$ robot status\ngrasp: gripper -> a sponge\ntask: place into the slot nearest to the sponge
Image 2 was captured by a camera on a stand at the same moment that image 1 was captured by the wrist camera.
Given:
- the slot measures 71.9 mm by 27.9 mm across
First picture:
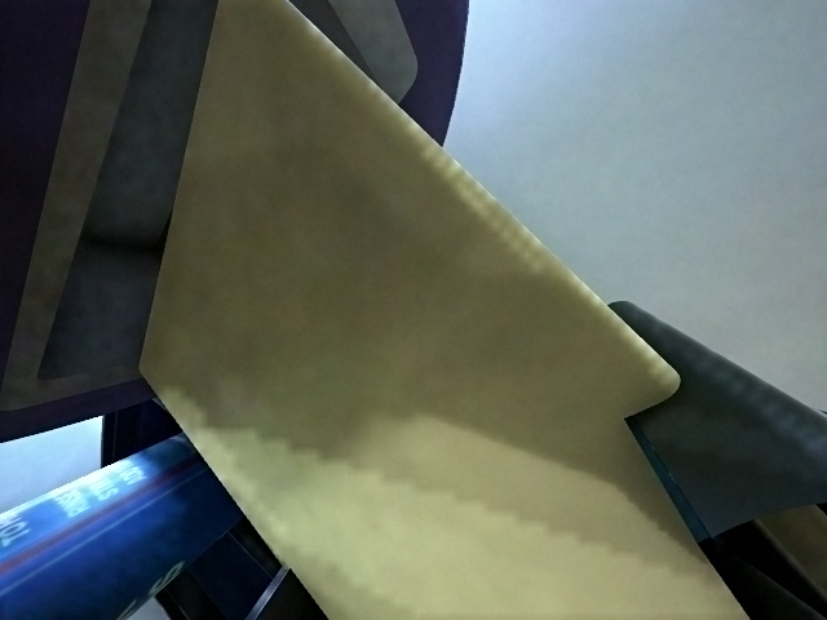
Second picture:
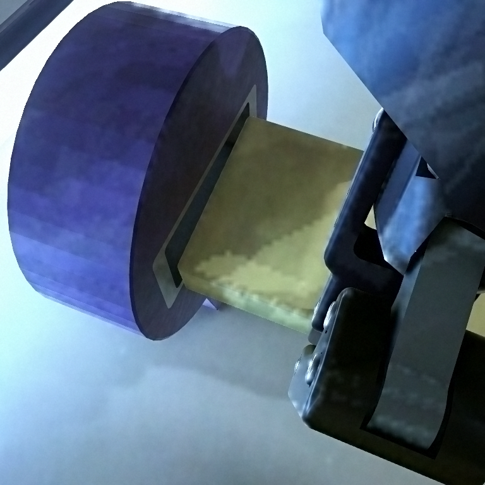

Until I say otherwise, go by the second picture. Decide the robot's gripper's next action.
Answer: Swing the sponge's rear end 4° to the near side, pivoting on its leading end. Twist it 8° clockwise, as seen from its rear end. Move the sponge 2.4 mm toward the top of the picture and 2.8 mm to the near side. Then guide it straight in.
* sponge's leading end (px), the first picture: [240, 244]
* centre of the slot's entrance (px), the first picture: [217, 235]
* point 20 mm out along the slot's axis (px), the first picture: [282, 323]
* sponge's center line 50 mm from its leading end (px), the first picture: [422, 457]
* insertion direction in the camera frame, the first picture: [-0.65, -0.74, 0.16]
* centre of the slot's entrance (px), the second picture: [213, 192]
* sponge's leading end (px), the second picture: [216, 200]
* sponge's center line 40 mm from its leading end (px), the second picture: [317, 235]
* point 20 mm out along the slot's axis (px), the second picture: [264, 208]
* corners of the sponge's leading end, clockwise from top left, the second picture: [248, 112], [249, 146], [183, 288], [174, 267]
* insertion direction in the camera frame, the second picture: [-0.92, -0.31, 0.23]
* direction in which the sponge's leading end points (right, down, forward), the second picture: [-0.93, -0.33, 0.17]
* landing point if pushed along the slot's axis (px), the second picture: [214, 199]
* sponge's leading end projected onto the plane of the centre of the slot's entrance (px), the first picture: [238, 241]
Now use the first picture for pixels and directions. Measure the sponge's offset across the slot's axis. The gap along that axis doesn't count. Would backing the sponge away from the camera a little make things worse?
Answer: Yes
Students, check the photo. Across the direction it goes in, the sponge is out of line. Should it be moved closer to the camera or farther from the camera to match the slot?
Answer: Closer
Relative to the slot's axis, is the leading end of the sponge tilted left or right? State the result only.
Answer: left
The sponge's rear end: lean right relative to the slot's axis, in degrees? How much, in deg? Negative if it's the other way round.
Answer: 3
